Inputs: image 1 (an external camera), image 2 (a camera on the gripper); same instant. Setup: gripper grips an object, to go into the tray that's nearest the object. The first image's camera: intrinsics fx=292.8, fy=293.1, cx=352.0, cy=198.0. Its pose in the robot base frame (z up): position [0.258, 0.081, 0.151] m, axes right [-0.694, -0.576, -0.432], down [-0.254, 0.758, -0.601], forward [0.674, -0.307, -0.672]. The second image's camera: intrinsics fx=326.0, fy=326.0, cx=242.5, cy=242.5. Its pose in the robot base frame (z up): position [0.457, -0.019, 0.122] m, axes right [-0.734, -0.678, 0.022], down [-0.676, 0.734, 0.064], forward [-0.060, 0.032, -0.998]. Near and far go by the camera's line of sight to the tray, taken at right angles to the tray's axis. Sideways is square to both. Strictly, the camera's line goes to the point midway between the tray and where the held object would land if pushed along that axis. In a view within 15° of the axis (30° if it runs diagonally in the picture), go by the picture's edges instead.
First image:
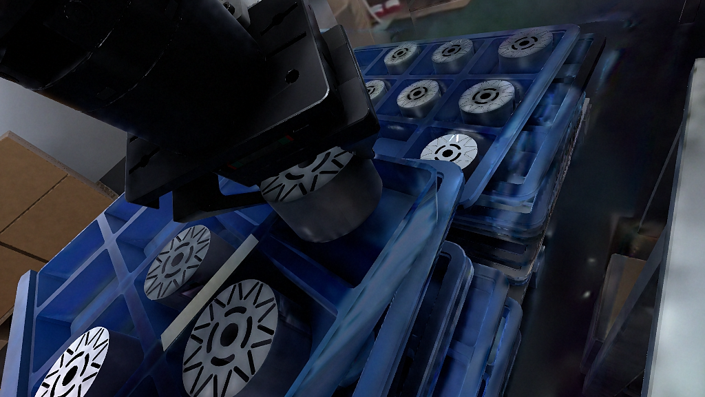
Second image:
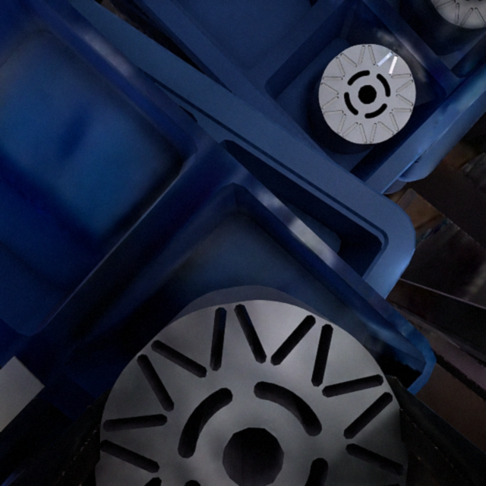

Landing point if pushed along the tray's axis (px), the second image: x=246, y=375
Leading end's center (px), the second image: x=247, y=388
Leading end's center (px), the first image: x=336, y=201
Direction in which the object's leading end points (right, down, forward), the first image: [0.44, 0.67, 0.60]
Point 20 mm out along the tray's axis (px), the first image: x=330, y=189
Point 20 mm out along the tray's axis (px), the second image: x=249, y=391
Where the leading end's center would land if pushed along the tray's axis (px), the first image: x=342, y=209

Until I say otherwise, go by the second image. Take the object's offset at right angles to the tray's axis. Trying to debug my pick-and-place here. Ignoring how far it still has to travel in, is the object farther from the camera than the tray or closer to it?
Farther

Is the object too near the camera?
No
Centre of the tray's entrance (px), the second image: x=247, y=364
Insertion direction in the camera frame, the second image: [-0.02, -0.06, 1.00]

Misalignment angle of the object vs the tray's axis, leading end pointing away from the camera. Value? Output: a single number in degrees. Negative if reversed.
+6

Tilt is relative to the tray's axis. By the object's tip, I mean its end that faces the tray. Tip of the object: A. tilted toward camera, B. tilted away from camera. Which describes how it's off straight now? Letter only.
B
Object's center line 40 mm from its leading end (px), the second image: x=253, y=456

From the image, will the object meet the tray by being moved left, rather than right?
No

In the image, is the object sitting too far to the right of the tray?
No
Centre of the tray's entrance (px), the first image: x=342, y=205
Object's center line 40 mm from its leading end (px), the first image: x=307, y=161

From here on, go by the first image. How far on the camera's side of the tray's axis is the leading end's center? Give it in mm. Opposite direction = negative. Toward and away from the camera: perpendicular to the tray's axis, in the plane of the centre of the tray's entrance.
+3.8

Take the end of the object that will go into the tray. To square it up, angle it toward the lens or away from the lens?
Away from the lens

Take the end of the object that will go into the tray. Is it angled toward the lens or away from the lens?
Toward the lens

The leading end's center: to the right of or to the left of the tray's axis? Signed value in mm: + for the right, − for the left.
-2.2

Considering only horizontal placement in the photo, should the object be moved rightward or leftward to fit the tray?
It should be moved rightward.
